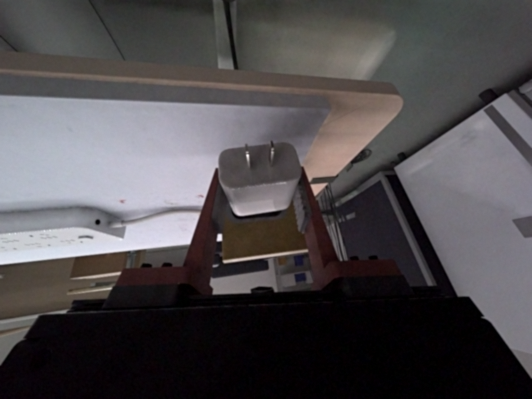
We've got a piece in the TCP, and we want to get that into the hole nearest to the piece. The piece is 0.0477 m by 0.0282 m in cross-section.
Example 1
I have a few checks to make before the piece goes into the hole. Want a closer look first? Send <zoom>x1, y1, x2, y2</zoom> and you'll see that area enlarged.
<zoom>220, 90, 390, 260</zoom>
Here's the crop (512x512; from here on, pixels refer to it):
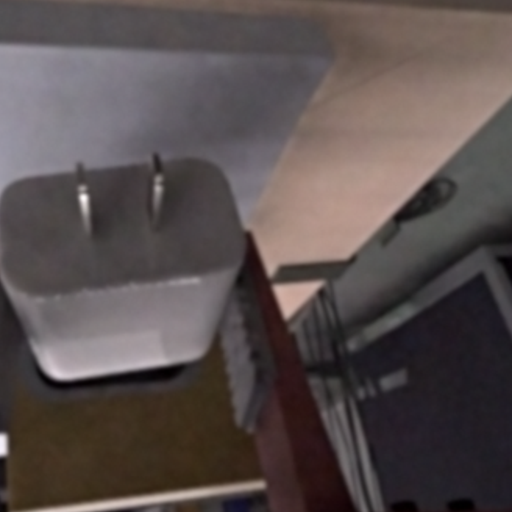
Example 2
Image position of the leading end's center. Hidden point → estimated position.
(122, 325)
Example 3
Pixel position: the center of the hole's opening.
(110, 340)
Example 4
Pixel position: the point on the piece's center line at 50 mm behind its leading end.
(119, 216)
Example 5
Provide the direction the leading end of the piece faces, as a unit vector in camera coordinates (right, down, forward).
[-0.02, 0.41, 0.91]
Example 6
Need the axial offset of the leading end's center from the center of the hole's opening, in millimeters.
31 mm
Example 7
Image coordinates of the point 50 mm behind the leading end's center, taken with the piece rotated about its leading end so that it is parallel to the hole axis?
(162, 219)
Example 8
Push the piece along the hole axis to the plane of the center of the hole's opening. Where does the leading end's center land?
(108, 363)
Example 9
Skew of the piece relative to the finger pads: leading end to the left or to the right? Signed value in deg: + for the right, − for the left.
0
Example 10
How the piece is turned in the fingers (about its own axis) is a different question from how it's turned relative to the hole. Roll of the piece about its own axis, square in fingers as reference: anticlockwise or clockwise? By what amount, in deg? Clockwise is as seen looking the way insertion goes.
Anticlockwise, 8°
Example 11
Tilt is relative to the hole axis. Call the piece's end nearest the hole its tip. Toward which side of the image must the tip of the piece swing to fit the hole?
Left
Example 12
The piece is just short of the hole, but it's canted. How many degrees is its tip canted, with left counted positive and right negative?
-9°
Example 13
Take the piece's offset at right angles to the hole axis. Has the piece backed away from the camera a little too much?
No
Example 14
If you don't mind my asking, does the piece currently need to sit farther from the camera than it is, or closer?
farther
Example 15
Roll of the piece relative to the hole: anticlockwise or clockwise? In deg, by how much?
Anticlockwise, 1°
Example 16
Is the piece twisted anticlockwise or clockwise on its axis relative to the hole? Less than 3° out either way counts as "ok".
ok
